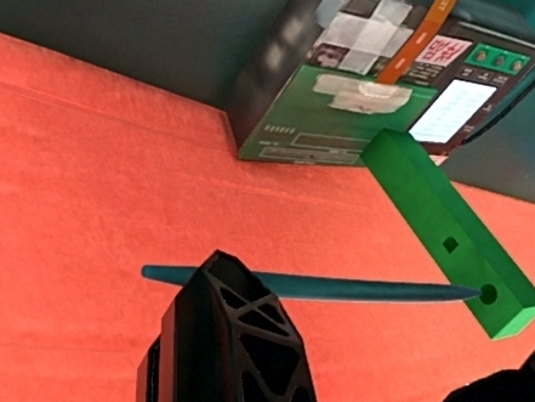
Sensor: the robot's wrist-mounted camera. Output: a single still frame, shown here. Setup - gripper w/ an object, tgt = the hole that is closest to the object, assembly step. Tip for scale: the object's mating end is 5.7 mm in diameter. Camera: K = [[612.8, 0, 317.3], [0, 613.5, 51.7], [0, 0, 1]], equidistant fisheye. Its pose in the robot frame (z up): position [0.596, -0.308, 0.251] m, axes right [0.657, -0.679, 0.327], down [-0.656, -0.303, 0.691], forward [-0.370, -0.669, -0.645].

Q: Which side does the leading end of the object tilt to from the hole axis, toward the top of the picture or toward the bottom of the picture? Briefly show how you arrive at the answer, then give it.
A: Leading end at [480, 293]
50 mm back along its center line: [394, 291]
If it were straight, that would be at [395, 300]
The difference has a component of 9.1 px toward the top of the picture
At about 3.11 px/mm, that's 9.1 / 3.11 = 2.9 mm
Its rear end leans asin(2.9 / 50) = 3° that way, so its leading end points toward the bottom of the picture
=> down
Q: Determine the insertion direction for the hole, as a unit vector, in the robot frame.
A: [0.08, -1.00, 0.00]
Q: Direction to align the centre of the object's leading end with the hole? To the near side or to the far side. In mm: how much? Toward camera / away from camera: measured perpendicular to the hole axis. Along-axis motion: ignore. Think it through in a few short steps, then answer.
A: Leading end at [480, 293], hole at [487, 294]
Gap along the axis ≈ 5.0 mm
Pushed straight in, it lands at [487, 292]
Its miss has a component of 0.4 px to the far side
Scale that way ≈ 2.22 px/mm
Offset = 0.4 / 2.22 = 0.2 mm
=> near side, 0.2 mm
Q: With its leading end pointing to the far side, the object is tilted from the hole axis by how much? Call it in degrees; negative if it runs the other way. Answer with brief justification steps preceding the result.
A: Leading end at [480, 293]
50 mm back along its center line: [394, 291]
If it were straight, that would be at [395, 300]
The difference has a component of 0.7 px to the far side
At about 2.44 px/mm, that's 0.7 / 2.44 = 0.3 mm
Its rear end leans asin(0.3 / 50) = 0° that way
=> 0
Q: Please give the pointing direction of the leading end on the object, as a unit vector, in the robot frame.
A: [0.06, -1.00, 0.06]
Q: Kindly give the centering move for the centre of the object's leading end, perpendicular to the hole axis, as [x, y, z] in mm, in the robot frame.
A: [-0.2, 0.0, 0.8]
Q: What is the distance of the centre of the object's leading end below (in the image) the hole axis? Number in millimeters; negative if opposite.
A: -0.8
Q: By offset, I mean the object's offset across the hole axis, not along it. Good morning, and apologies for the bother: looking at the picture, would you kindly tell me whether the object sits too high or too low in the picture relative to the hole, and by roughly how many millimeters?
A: Too high, by 0.8 mm
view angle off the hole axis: 32°
